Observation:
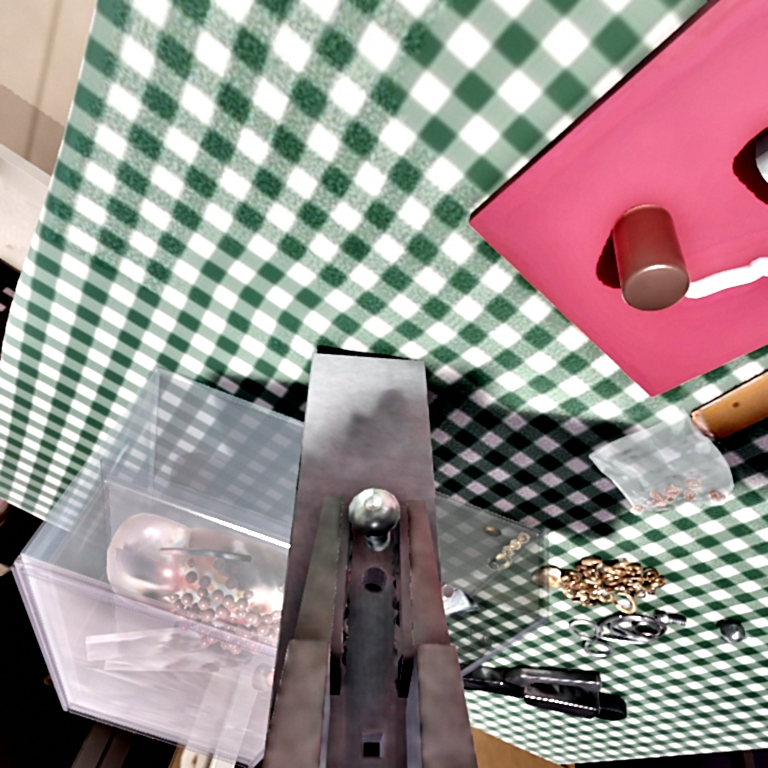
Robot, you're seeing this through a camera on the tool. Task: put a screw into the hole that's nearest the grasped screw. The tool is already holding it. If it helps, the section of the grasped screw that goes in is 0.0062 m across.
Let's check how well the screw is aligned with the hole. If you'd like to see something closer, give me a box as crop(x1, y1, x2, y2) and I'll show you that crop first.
crop(310, 450, 460, 600)
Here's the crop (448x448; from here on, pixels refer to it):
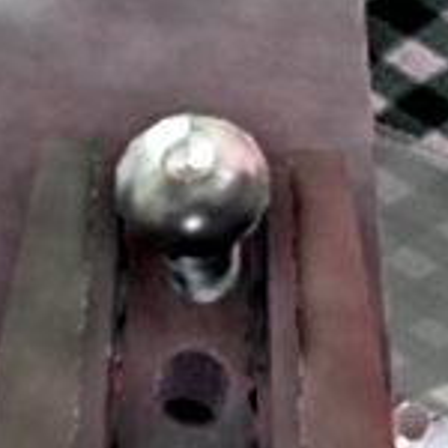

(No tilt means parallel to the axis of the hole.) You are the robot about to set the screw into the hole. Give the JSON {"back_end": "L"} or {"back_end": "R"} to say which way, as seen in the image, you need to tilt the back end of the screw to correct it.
{"back_end": "R"}

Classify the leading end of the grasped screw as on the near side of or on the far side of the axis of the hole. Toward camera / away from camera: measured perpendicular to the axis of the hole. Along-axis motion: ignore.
Far side

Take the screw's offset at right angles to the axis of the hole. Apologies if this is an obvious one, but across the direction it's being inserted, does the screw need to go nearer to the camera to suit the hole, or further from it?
nearer

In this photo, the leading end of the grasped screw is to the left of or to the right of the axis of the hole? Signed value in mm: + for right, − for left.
-1.0

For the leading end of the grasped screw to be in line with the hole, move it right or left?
Right

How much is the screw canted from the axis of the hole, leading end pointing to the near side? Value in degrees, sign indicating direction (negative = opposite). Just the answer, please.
+1

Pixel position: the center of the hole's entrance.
[192, 387]

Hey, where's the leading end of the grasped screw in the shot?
[204, 269]

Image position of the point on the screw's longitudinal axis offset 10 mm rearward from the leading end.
[194, 201]

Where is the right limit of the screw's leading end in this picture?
[240, 273]

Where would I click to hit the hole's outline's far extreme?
[199, 351]

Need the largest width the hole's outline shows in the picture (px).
78

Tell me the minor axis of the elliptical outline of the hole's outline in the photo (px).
73

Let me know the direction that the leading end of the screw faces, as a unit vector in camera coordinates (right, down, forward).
[0.07, 0.72, 0.69]

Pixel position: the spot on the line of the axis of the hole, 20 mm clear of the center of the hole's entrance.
[215, 273]

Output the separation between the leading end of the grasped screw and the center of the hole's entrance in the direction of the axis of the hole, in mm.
14.8

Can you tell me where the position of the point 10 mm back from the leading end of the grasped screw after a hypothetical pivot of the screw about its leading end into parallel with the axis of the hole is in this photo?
[216, 205]

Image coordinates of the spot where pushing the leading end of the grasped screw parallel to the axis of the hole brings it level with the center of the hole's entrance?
[188, 352]
